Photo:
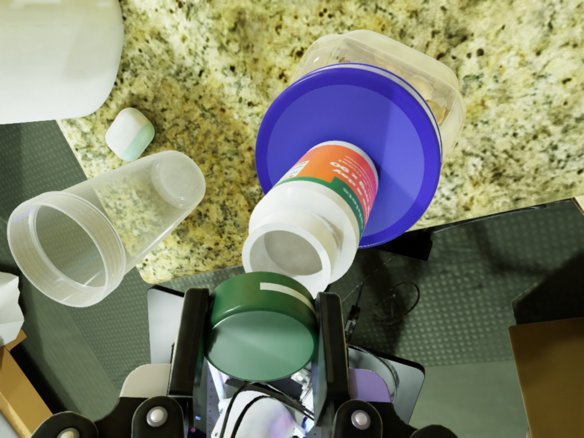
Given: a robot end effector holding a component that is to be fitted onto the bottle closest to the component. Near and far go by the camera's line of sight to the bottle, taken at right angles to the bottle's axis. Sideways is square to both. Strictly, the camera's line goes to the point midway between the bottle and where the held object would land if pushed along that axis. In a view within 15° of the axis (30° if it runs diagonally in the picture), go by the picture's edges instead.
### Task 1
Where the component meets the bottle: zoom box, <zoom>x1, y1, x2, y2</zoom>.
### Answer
<zoom>170, 150, 430, 410</zoom>
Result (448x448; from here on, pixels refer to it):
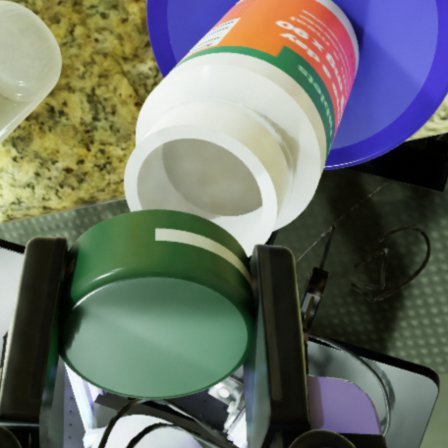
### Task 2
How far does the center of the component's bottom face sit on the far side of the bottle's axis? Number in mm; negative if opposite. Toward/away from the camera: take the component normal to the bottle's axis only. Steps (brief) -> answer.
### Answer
Leading end at x=157, y=280, bottle at x=198, y=197
Gap along the axis ≈ 28.2 mm
Pushed straight on, it lands at x=199, y=208
Its miss has a component of 8.2 px farther from the camera
Scale that way ≈ 3.45 px/mm
Offset = 8.2 / 3.45 = 2.4 mm
Answer: 2.4
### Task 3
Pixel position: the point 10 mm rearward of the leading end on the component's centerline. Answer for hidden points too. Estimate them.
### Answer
x=156, y=319
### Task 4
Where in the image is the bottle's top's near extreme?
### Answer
x=234, y=138
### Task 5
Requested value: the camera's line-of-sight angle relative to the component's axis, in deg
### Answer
47
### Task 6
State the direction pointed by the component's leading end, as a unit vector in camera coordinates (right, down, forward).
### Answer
[-0.05, -0.57, 0.82]
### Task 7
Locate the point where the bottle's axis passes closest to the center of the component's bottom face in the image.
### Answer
x=155, y=268
